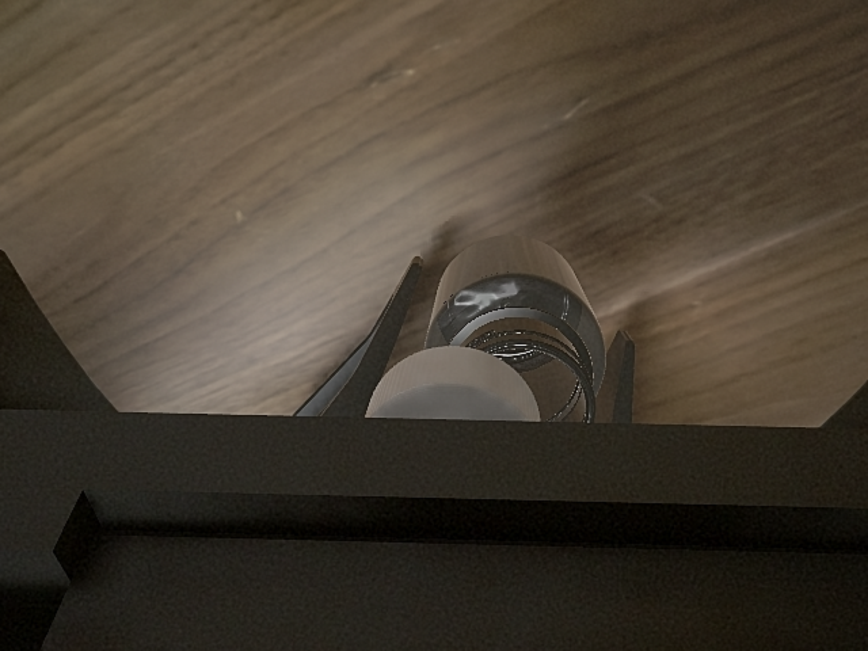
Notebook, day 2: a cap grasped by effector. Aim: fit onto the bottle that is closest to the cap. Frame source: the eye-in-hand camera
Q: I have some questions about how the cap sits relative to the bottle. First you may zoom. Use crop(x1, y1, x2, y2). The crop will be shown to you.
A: crop(280, 171, 760, 651)
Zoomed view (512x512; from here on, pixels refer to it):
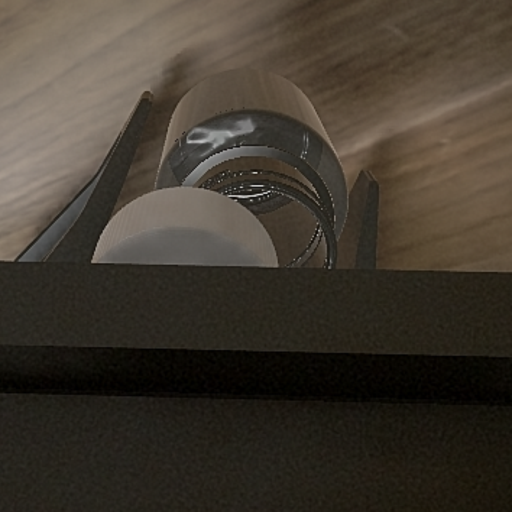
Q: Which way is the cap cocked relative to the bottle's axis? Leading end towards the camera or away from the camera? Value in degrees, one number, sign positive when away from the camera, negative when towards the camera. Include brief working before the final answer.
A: If it were straight, the cap would be seen about 27° from end-on
It's seen about 28° from end-on
Its tail end leans 28 - 27 = 1° away from the camera, so its leading end points towards the camera
Answer: -1
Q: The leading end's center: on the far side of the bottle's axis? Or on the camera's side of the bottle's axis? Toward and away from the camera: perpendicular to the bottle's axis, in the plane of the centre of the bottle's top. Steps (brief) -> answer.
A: Leading end at (185, 272), bottle at (255, 257)
Gap along the axis ≈ 3.2 mm
Pushed straight on, it lands at (185, 264)
Its miss has a component of 7.8 px away from the camera
Scale that way ≈ 4.41 px/mm
Offset = 7.8 / 4.41 = 1.8 mm
Answer: far side
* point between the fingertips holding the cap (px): (176, 292)
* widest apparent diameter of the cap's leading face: 184 px
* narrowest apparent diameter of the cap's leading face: 164 px
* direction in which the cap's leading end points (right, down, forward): [0.07, -0.34, 0.94]
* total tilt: 1 degree
